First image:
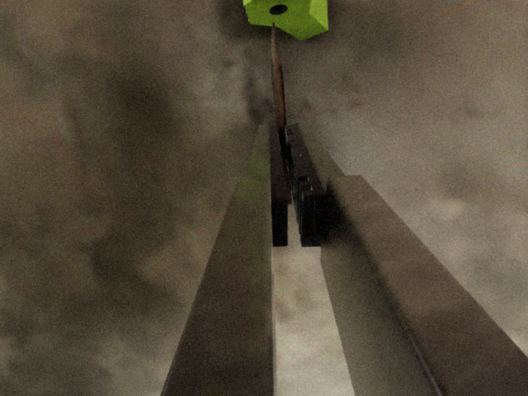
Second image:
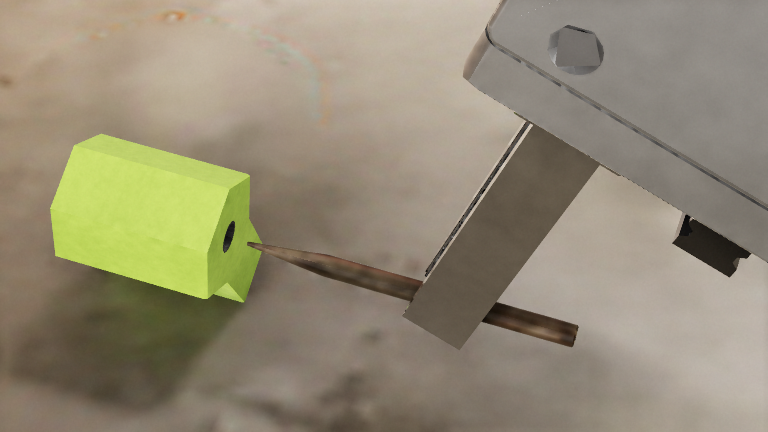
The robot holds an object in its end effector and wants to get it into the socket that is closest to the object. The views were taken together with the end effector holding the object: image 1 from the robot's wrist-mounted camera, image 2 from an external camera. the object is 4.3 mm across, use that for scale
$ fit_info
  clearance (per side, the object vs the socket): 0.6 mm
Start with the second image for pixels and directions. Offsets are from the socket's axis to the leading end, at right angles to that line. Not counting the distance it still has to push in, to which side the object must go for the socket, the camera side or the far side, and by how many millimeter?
To the far side, 2.9 mm.
